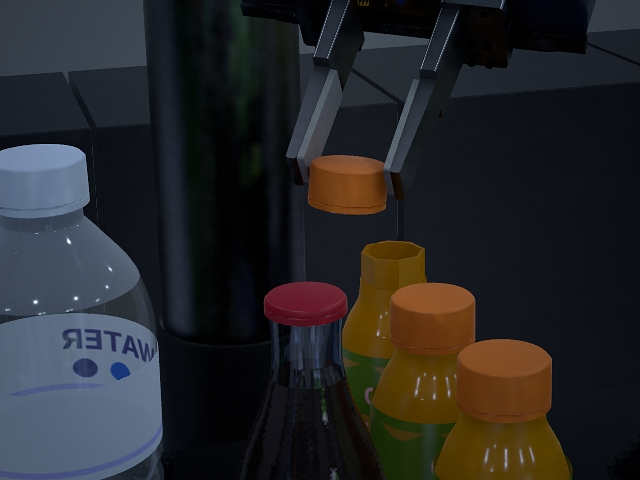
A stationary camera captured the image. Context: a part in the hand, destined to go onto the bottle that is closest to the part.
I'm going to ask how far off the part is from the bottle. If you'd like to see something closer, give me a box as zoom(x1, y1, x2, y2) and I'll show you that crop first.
zoom(250, 90, 490, 330)
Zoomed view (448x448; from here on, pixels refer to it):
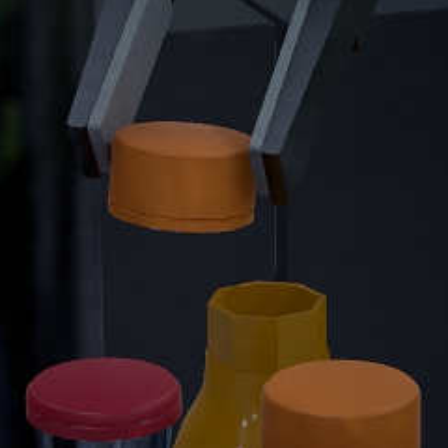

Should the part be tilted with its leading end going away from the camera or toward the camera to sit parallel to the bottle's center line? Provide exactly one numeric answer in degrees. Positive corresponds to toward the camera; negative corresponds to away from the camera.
-3

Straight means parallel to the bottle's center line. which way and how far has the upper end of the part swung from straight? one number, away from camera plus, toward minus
+3°

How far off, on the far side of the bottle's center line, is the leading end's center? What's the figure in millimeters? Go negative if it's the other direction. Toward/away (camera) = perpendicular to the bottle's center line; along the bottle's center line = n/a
-5.6

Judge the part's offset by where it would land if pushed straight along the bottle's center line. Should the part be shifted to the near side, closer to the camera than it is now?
No

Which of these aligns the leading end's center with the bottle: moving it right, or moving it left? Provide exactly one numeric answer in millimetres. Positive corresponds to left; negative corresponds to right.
-19.1

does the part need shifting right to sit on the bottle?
yes

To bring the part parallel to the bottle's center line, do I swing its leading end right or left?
right

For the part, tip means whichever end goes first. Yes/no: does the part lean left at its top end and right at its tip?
no

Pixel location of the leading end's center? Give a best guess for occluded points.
(180, 215)

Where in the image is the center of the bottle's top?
(267, 299)

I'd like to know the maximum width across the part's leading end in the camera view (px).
146 px

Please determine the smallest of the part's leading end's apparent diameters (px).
35 px

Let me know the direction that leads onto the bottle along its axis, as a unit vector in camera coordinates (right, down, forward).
[0.02, 0.95, 0.32]

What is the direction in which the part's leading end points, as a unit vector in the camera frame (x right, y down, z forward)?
[-0.06, 0.96, 0.27]

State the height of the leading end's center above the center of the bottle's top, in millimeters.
21.9 mm

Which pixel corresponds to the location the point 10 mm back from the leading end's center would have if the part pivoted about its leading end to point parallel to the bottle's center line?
(179, 171)

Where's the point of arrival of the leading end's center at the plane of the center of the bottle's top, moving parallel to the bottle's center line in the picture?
(182, 308)
